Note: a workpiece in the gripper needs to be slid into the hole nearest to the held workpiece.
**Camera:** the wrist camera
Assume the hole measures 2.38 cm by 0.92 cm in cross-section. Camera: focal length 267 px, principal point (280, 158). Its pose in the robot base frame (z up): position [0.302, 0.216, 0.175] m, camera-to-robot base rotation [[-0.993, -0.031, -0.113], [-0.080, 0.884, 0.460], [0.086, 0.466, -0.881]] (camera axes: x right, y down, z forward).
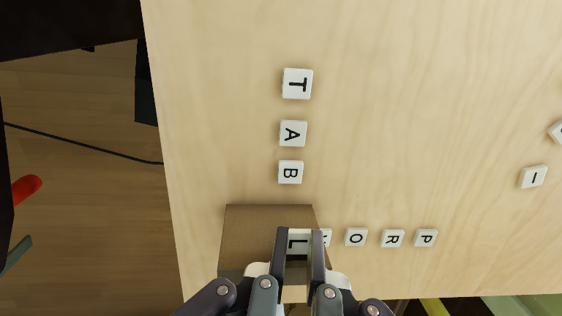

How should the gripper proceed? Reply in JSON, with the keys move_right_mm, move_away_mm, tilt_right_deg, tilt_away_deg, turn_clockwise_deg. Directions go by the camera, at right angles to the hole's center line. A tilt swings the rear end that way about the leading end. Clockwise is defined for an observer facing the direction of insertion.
{"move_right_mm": -1.8, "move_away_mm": -0.1, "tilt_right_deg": 0, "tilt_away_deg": 2, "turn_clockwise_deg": -2}
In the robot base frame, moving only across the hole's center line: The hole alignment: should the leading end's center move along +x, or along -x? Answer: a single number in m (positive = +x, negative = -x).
0.002
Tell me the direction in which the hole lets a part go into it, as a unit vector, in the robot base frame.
[0.00, 1.00, 0.00]
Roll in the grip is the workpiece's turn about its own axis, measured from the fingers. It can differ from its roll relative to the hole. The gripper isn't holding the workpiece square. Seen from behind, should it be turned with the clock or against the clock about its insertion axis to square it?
It should be turned with the clock.
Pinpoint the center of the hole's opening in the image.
(292, 254)
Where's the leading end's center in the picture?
(296, 252)
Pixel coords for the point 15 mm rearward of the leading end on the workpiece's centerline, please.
(298, 235)
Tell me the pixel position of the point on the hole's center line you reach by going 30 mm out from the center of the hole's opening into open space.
(298, 218)
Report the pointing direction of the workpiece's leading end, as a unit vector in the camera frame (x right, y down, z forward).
[-0.07, 0.87, 0.48]
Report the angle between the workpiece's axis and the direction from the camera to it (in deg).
42 degrees
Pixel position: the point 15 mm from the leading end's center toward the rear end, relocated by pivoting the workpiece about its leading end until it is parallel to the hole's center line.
(298, 234)
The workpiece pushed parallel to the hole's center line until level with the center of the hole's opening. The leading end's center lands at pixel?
(295, 255)
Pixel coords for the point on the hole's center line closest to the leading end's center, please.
(293, 251)
